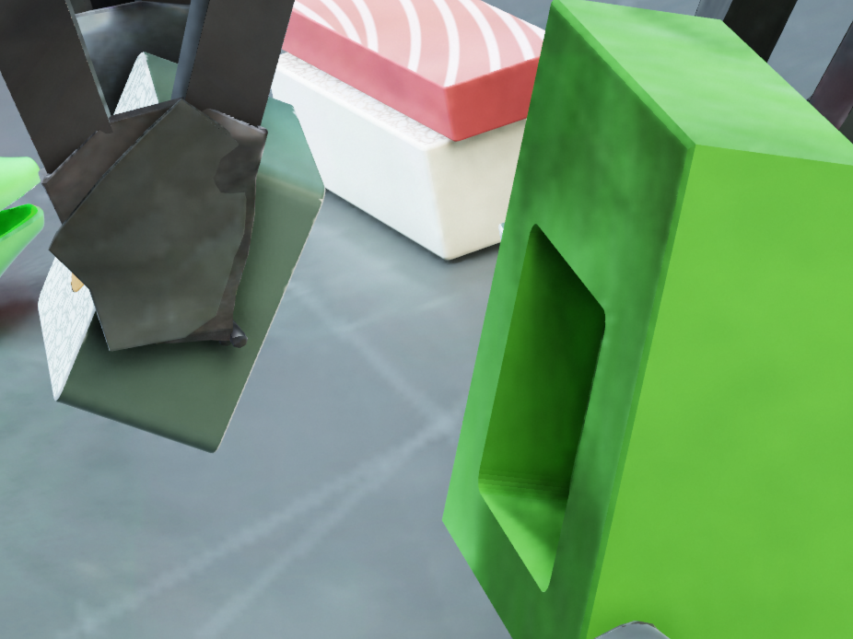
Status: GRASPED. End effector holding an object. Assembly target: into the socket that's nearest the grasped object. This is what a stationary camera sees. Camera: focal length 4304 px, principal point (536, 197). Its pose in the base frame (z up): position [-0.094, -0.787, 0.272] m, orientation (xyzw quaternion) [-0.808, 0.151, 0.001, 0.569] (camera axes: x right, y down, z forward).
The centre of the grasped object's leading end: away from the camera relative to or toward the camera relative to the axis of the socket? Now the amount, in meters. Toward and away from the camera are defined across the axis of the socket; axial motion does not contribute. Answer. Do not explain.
0.000 m

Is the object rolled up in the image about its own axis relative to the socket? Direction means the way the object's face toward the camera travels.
No

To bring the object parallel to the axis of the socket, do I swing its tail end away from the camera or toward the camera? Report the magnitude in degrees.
0°

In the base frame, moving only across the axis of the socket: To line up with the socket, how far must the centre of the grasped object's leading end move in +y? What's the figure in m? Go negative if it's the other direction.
-0.004

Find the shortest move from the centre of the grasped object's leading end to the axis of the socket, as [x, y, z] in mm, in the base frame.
[-4.2, -4.1, -10.2]

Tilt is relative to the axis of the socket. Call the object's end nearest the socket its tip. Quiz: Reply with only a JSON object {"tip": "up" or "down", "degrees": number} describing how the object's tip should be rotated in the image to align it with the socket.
{"tip": "up", "degrees": 12}

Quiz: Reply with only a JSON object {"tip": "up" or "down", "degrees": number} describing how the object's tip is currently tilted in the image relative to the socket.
{"tip": "down", "degrees": 12}

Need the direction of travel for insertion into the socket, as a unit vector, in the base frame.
[0.93, 0.00, -0.38]

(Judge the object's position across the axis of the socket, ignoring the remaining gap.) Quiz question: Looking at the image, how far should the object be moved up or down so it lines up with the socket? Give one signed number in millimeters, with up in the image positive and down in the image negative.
-12 mm

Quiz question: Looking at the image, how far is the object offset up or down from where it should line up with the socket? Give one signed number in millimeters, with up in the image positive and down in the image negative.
+12 mm

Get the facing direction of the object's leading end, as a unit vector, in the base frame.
[0.83, -0.07, -0.55]

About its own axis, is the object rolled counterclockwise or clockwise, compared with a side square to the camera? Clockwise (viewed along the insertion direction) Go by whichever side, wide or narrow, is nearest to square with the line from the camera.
Clockwise
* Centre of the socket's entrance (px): (539, 404)
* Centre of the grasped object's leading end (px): (256, 276)
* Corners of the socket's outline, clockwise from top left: (532, 218), (608, 314), (546, 598), (475, 486)
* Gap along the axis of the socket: 0.039 m
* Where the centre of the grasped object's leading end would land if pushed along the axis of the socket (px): (549, 312)
